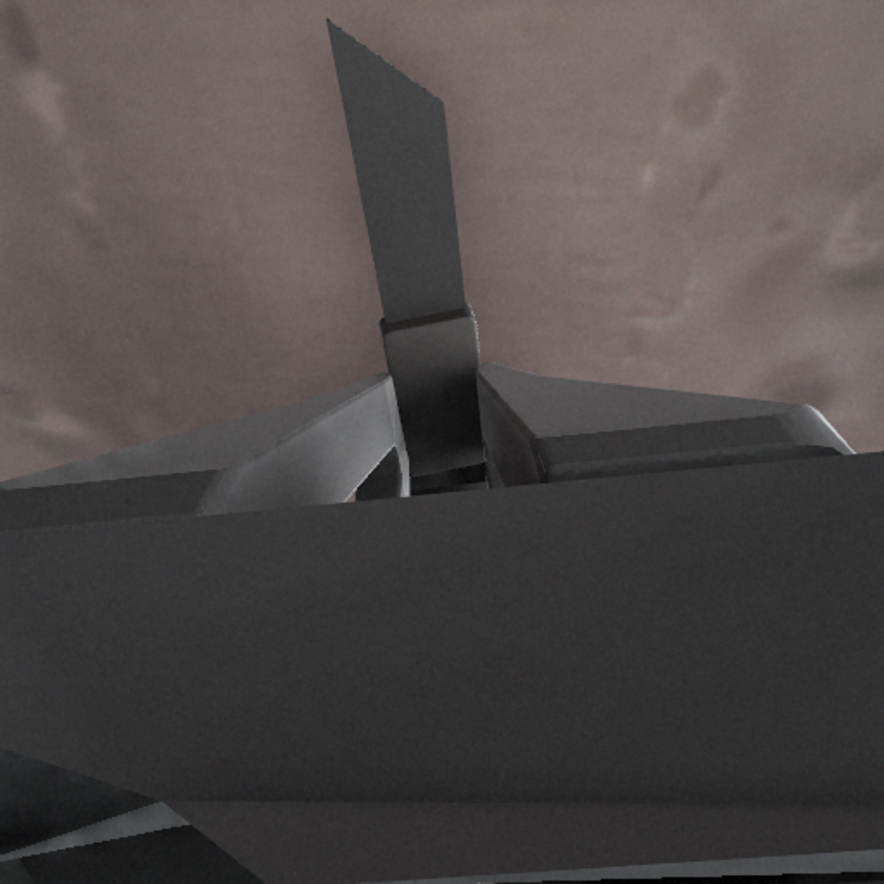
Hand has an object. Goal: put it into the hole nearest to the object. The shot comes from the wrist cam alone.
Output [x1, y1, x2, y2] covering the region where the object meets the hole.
[290, 180, 670, 560]
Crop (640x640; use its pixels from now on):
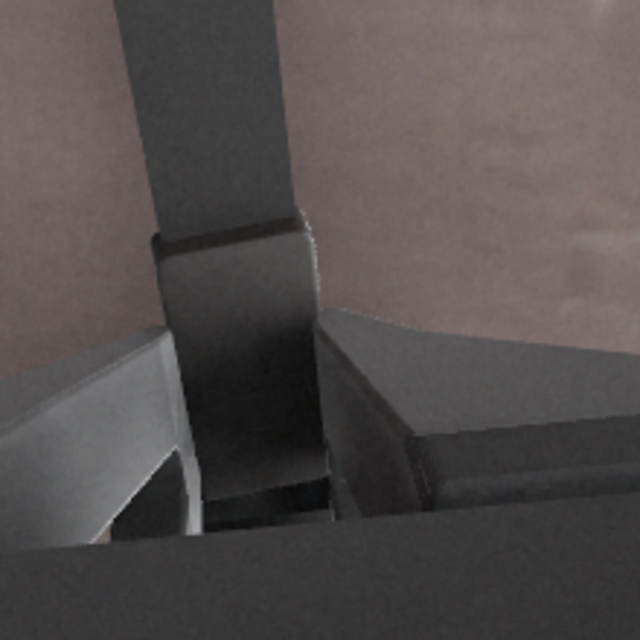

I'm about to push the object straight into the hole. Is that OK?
No. Twist the object 6.6° clockwise, as seen from its rear end. Then push it straight in.

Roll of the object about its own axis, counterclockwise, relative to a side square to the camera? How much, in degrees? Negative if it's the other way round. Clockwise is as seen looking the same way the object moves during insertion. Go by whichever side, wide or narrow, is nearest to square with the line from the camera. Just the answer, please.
4.6

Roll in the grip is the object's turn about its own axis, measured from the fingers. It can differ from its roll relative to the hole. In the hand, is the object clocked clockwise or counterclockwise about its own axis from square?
counterclockwise
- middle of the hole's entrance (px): (268, 480)
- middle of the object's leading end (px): (266, 475)
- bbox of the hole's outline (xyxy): [174, 436, 368, 526]
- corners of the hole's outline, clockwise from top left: (174, 457), (355, 436), (368, 505), (175, 526)
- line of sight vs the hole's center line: 46.9°
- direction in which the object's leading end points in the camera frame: [0.11, 0.73, 0.67]
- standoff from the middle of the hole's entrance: 1.3 mm
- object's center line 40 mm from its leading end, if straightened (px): (220, 120)
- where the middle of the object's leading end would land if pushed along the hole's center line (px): (267, 484)
